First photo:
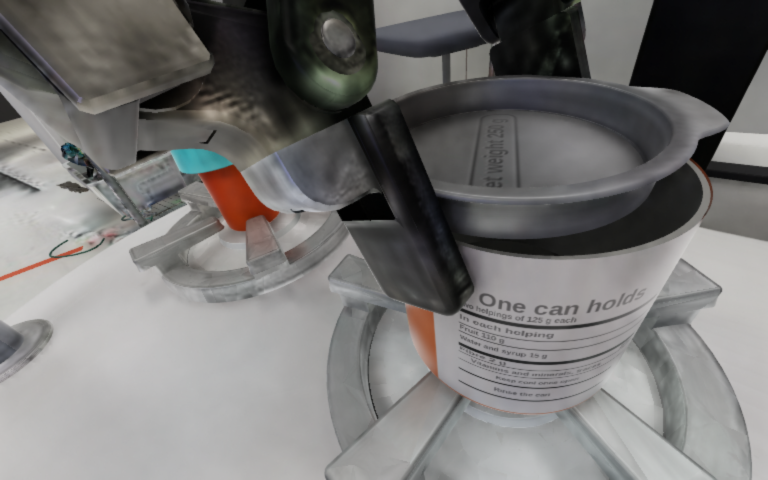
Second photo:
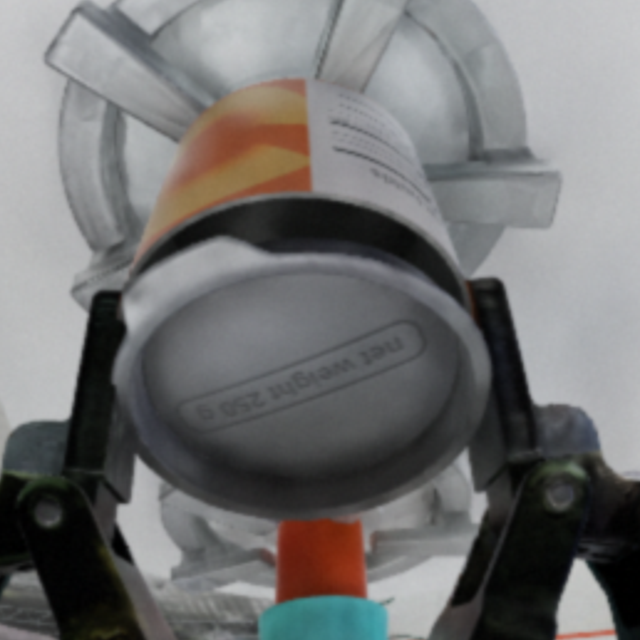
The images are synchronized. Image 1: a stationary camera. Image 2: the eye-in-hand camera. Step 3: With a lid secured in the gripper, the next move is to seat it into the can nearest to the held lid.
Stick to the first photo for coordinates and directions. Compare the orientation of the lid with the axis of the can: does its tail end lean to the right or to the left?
Right

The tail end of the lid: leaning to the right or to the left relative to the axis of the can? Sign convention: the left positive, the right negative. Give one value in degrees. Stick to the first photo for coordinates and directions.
-2

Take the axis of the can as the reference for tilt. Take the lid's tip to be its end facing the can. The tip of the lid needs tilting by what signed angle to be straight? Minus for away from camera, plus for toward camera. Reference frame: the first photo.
+2°

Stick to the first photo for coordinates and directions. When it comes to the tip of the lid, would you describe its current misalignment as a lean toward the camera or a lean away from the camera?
Away

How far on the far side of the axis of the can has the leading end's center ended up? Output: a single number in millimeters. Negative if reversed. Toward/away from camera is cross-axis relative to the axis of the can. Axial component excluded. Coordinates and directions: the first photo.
+1.4

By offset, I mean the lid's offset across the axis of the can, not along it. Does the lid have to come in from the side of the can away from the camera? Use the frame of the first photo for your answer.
Yes

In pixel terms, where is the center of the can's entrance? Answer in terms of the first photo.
(523, 167)

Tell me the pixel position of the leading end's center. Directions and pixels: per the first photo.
(496, 156)

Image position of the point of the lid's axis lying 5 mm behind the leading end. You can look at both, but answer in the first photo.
(498, 136)

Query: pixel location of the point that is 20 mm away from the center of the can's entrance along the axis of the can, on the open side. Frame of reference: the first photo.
(536, 72)

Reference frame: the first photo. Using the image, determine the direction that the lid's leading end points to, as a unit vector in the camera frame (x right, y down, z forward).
[0.13, 0.76, 0.64]

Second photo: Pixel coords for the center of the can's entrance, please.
(294, 346)

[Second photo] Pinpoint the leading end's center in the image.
(301, 377)

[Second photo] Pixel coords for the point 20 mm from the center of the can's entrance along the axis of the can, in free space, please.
(294, 428)

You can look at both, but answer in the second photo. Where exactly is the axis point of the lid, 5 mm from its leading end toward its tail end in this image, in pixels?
(301, 395)

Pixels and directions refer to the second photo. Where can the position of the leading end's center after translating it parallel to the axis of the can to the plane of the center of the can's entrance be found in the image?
(301, 370)

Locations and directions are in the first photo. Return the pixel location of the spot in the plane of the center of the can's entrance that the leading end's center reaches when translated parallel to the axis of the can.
(495, 164)
